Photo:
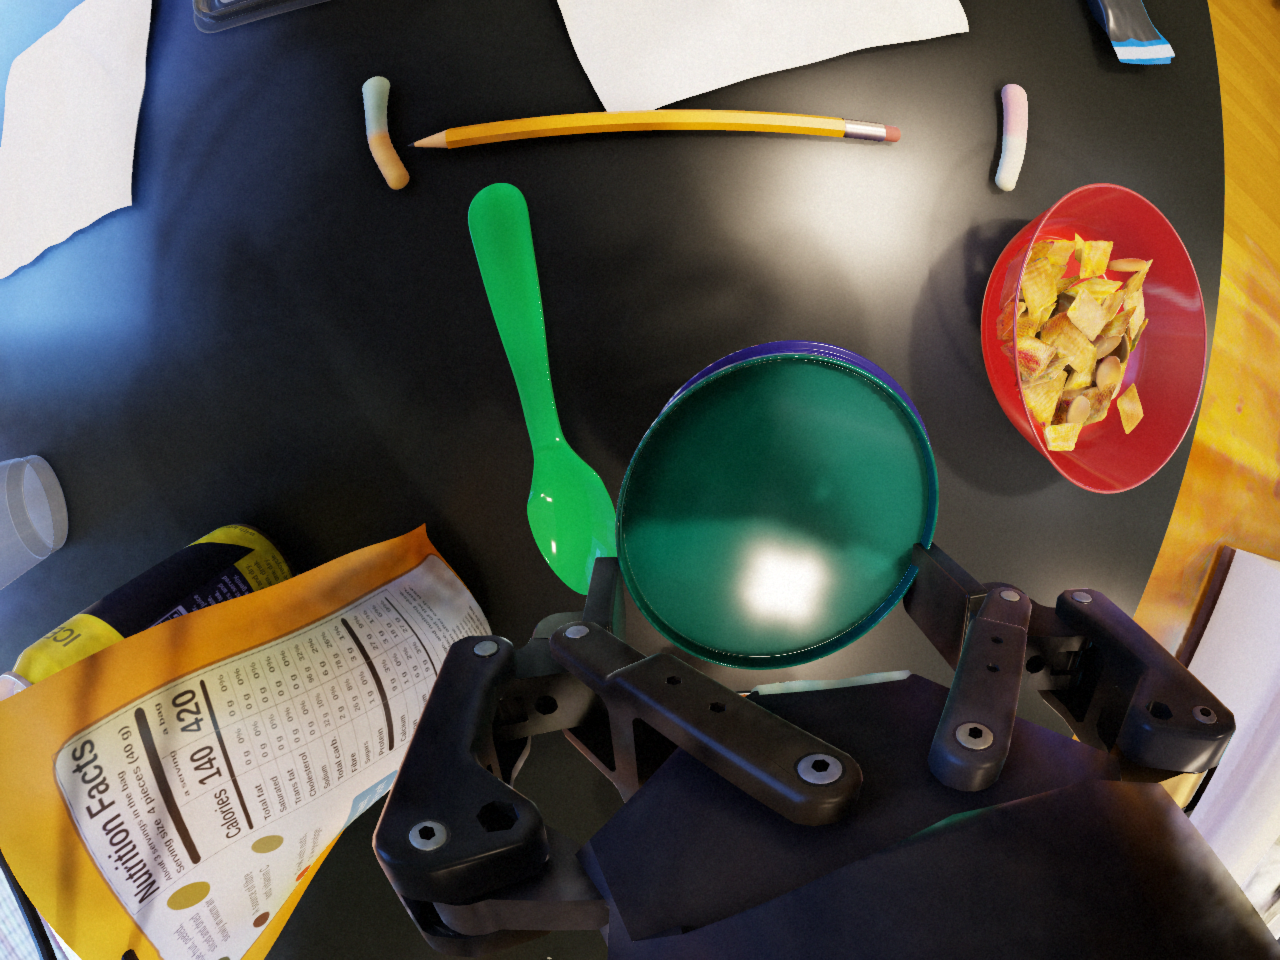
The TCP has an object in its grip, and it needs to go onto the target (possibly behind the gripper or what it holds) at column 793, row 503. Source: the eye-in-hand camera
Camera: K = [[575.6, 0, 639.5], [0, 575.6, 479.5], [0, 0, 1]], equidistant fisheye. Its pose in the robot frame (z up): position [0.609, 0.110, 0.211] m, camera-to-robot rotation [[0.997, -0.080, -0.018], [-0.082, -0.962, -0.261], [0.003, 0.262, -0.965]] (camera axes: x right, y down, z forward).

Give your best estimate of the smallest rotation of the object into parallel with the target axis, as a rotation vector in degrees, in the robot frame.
[-1, 1, 0]
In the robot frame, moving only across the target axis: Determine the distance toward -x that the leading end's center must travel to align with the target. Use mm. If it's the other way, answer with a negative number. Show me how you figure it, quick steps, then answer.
Move to the right ≈ 4.0 mm, along [1.00, -0.08, 0.00]
Move toward the bottom of the picture ≈ -2.8 mm, along [-0.08, -1.00, 0.00]
x: 4.0 × 1.0 + -2.8 × -0.08 = 4.2 mm
Final answer: -4.2
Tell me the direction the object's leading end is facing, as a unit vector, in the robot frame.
[0.02, 0.02, -1.00]
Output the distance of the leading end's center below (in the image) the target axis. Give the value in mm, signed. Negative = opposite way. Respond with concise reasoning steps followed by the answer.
Leading end at [782, 518], target at [793, 503]
Gap along the axis ≈ 3.8 mm
Pushed straight on, it lands at [778, 513]
Its miss has a component of 9.7 px toward the bottom of the picture
Scale that way ≈ 3.46 px/mm
Offset = 9.7 / 3.46 = 2.8 mm
Final answer: 2.8
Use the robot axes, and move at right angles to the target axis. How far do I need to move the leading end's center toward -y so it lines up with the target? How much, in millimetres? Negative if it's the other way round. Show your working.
Move to the right ≈ 4.0 mm, along [1.00, -0.08, 0.00]
Move toward the bottom of the picture ≈ -2.8 mm, along [-0.08, -1.00, 0.00]
y: 4.0 × -0.08 + -2.8 × -1.0 = 2.5 mm
Final answer: -2.5
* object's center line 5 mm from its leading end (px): [786, 524]
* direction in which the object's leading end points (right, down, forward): [0.01, -0.28, 0.96]
